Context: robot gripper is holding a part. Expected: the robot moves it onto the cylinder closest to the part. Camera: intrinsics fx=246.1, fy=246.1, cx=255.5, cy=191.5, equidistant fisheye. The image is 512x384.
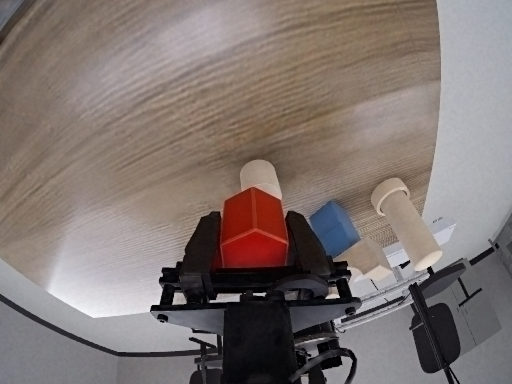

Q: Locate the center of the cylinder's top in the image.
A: (262, 199)

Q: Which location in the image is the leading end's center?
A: (252, 212)

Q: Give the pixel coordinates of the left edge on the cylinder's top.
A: (242, 202)

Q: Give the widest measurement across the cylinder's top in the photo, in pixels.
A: 40

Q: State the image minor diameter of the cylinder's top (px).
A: 28

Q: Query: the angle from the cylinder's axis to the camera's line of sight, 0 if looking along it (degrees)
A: 45

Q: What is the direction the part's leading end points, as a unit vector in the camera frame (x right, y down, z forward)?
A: [-0.04, -0.58, 0.81]

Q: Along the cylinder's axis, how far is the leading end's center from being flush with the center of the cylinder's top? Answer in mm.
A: 10.5 mm

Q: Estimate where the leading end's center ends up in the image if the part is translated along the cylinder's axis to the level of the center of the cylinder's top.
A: (251, 201)

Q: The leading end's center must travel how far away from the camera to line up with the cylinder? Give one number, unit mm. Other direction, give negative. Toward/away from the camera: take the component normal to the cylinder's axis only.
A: -0.7

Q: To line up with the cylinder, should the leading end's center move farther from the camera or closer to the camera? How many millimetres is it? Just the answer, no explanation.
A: 0.7 mm closer

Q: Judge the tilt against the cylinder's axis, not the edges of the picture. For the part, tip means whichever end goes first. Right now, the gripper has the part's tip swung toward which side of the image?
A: Right

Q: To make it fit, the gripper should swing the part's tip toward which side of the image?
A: Left

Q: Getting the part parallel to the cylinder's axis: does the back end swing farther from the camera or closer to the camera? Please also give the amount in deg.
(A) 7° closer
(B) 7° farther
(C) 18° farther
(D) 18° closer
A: B

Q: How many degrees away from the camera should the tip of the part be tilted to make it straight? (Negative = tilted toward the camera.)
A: -7°
